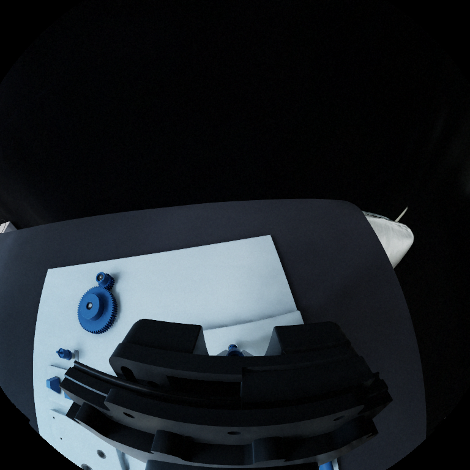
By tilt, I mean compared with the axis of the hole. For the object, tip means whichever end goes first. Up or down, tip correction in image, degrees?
Down 21°
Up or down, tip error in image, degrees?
Up 21°
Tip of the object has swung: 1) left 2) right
1
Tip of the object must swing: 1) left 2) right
2
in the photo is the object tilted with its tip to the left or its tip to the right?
left
